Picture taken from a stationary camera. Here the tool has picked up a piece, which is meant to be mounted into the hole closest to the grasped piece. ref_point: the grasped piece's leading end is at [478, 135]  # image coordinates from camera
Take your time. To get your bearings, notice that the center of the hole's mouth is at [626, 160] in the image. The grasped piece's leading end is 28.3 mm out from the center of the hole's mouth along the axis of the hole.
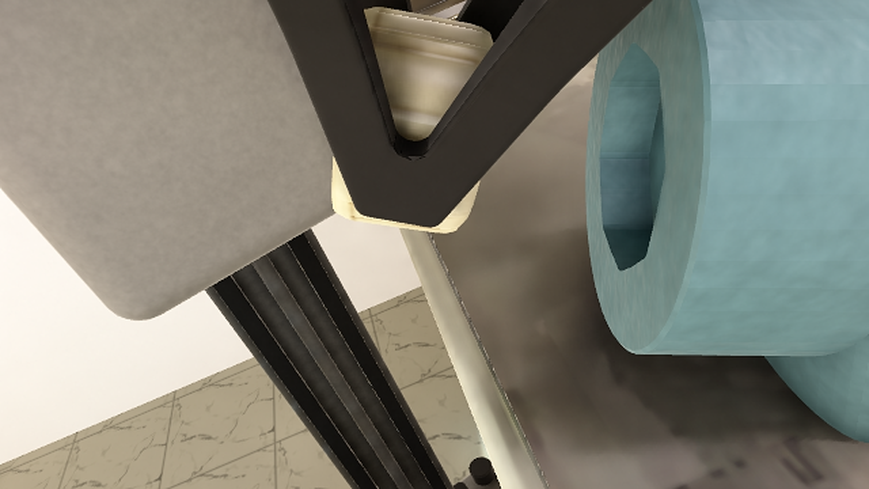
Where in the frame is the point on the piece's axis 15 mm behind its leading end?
[401, 123]
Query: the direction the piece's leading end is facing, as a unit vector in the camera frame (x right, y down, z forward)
[0.99, 0.15, 0.08]
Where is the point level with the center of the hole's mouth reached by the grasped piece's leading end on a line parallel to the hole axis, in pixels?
[626, 135]
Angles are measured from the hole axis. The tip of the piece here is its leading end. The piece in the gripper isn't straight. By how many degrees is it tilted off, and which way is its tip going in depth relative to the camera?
5°, tip away from the camera
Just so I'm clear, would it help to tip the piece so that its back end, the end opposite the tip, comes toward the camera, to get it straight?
No
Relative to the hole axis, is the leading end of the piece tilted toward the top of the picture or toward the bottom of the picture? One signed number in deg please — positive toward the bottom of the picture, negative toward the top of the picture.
9
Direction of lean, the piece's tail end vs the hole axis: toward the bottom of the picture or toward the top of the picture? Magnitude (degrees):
Up, 9°
